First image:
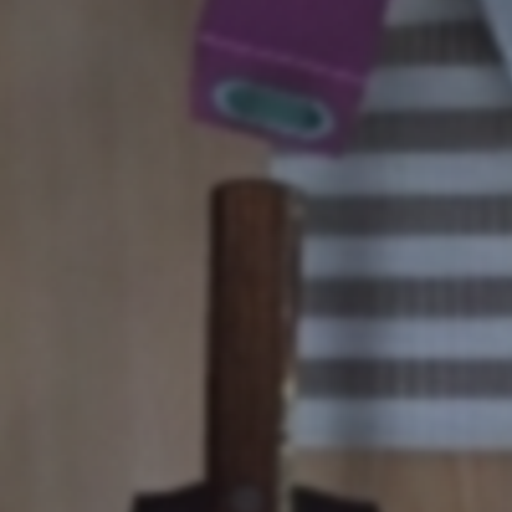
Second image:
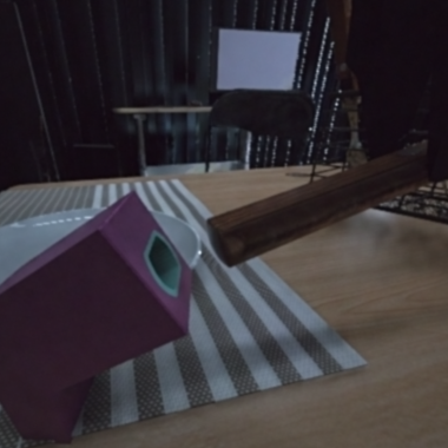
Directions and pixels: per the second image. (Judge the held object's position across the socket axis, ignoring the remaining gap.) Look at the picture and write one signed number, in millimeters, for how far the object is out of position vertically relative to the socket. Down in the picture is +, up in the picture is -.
+2.3 mm
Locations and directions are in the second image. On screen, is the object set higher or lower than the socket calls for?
lower
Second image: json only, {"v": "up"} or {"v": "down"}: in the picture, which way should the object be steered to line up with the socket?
{"v": "up"}
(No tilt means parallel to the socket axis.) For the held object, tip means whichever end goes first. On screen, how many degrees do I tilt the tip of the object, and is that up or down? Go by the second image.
7.9°, down
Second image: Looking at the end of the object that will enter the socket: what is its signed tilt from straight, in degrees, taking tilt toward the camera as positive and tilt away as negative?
17.7°
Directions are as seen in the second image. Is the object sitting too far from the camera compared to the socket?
Yes
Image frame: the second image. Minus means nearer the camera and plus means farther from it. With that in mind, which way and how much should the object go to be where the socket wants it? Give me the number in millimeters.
-2.0 mm
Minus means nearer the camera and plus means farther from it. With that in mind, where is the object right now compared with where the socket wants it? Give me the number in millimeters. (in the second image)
+2.0 mm
